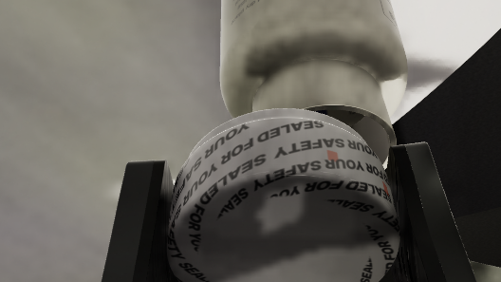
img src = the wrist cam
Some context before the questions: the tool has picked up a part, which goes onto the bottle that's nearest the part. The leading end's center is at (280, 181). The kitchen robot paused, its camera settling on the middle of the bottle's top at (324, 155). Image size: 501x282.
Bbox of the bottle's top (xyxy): [249, 105, 397, 196]
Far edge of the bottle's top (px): (326, 196)
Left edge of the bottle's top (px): (250, 162)
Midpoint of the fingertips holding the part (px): (280, 180)
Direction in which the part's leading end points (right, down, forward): [-0.09, -0.64, 0.76]
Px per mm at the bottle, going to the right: 4.5
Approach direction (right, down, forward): [-0.08, -0.75, 0.66]
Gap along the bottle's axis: 14.0 mm
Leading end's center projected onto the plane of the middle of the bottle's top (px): (277, 126)
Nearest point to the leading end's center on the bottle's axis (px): (330, 209)
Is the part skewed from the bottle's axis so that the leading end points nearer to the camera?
No
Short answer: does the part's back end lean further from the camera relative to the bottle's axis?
No
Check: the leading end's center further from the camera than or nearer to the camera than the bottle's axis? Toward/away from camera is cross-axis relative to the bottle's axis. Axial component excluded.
Nearer
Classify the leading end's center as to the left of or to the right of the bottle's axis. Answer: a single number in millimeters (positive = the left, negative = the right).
+9.4
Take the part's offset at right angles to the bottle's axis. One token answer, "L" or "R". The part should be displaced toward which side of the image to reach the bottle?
R
